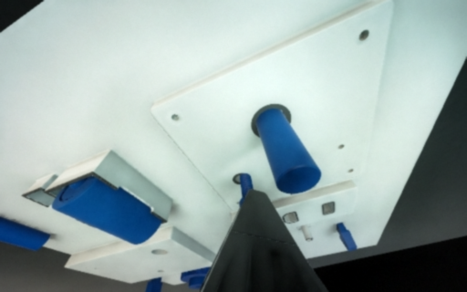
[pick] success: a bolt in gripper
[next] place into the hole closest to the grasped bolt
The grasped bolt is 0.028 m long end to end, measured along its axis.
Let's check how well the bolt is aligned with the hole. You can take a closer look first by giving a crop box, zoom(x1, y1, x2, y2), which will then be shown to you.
zoom(210, 140, 310, 240)
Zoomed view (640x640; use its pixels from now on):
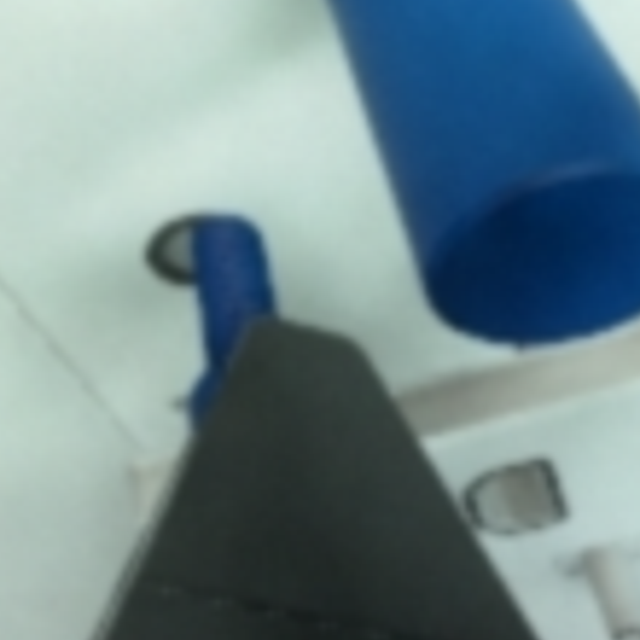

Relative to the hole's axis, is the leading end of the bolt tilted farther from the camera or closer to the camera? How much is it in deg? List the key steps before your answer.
If it were straight, the bolt would be seen about 51° from end-on
It's seen about 47° from end-on
Its back end leans 51 - 47 = 4° closer to the camera, so its leading end points farther from the camera
Answer: farther, 4°

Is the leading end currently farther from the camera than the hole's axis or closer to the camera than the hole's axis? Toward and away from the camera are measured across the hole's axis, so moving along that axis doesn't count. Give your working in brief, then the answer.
Leading end at (226, 239), hole at (202, 251)
Gap along the axis ≈ 0.7 mm
Pushed straight in, it lands at (226, 234)
Its miss has a component of 13.3 px closer to the camera
Scale that way ≈ 5.67 px/mm
Offset = 13.3 / 5.67 = 2.3 mm
Answer: closer

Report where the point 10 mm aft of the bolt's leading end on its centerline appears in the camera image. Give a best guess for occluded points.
(238, 310)

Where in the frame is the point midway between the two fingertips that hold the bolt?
(266, 374)

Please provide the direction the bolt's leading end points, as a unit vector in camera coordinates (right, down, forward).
[-0.06, -0.58, 0.81]

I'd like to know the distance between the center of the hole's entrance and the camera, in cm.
12.0 cm
